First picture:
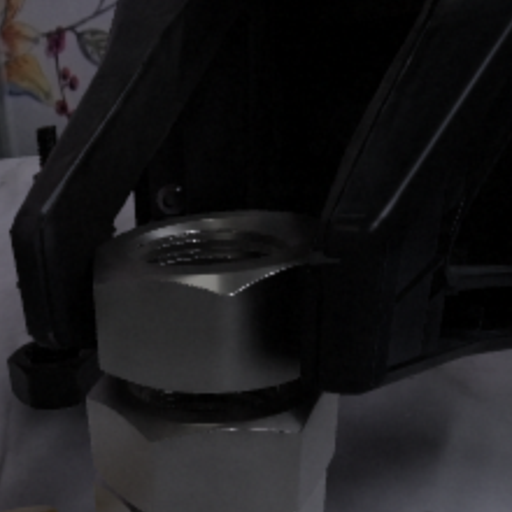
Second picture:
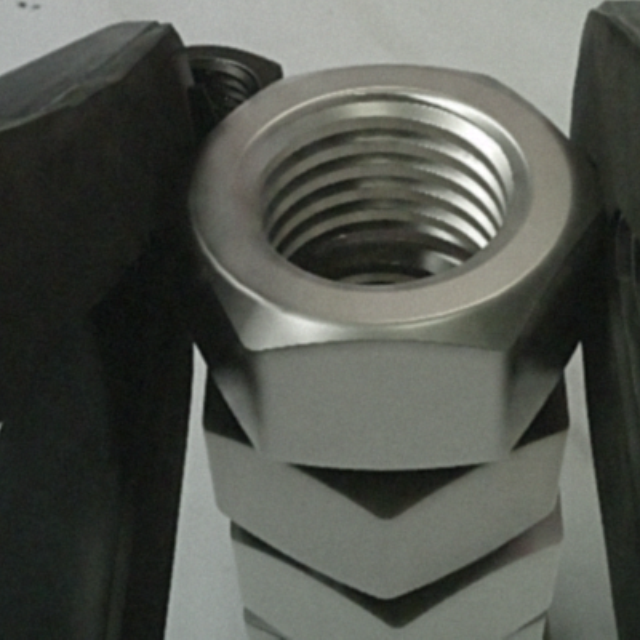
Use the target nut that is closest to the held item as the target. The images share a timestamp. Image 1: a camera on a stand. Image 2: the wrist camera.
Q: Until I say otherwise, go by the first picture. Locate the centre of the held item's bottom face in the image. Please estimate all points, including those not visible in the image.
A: (209, 347)
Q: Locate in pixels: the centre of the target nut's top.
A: (207, 375)
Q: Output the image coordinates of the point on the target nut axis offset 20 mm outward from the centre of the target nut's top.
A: (203, 189)
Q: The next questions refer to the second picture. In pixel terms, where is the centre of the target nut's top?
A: (382, 328)
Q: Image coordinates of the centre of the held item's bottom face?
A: (386, 319)
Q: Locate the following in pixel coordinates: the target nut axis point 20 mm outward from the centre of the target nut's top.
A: (378, 90)
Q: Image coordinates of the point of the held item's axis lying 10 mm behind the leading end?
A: (382, 205)
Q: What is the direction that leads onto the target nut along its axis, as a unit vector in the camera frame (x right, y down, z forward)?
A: [0.02, 0.74, 0.67]
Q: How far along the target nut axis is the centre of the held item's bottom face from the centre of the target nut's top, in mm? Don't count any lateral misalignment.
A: 2.7 mm
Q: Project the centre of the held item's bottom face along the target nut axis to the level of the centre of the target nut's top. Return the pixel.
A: (387, 346)
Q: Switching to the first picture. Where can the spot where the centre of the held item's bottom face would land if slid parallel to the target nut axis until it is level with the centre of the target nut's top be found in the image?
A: (210, 369)
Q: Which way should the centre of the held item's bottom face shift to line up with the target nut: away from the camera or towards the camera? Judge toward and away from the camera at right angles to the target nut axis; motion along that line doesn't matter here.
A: towards
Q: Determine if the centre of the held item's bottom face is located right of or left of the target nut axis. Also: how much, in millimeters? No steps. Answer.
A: right, 0.3 mm
